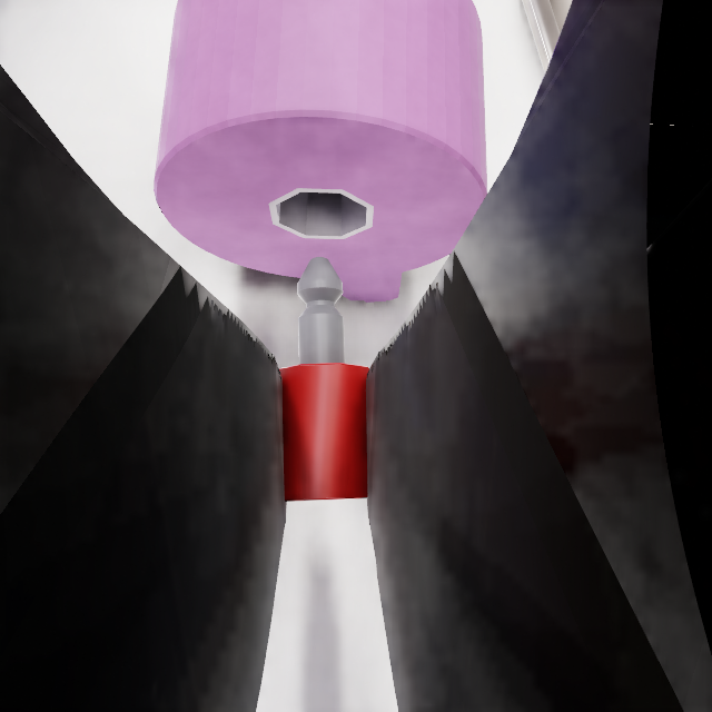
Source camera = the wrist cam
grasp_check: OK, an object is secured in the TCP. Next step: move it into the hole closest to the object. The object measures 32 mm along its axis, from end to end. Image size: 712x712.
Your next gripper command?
Swing the object's back end 4 degrees left and 7 degrees closer to the camera, pivoting on its leading end. Shift the object 3.8 mm farther from the camera. Then guide it straight in.
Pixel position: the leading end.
(319,258)
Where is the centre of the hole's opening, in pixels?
(321,215)
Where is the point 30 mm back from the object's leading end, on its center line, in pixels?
(325,487)
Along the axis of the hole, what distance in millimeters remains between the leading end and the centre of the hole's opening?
8.5 mm
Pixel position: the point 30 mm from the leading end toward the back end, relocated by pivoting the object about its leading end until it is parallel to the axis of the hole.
(309,485)
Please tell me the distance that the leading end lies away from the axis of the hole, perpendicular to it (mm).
3.8 mm
